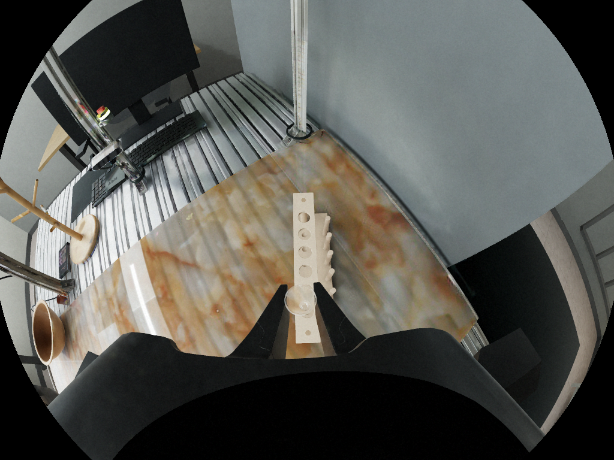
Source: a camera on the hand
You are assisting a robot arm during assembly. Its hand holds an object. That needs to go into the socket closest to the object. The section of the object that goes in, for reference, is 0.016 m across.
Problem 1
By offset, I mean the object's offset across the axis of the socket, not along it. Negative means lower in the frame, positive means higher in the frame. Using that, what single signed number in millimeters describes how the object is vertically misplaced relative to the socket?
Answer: +6.4 mm
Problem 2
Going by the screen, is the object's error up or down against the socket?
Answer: The error is up on the screen.
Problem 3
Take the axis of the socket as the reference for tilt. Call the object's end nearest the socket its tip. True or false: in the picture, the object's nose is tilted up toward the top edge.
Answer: True
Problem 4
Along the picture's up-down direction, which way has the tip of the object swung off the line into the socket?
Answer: Upward
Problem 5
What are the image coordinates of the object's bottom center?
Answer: (304, 305)
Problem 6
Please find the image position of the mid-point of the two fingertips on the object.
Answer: (298, 289)
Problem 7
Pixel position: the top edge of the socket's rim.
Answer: (307, 304)
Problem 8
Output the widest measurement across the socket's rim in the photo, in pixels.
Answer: 14 px
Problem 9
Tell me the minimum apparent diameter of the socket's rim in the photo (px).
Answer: 14 px
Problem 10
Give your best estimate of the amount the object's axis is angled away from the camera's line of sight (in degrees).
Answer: 1°
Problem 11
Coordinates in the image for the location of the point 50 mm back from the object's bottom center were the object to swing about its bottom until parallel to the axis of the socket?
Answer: (304, 303)
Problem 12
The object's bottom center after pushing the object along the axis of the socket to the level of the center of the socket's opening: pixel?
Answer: (304, 306)
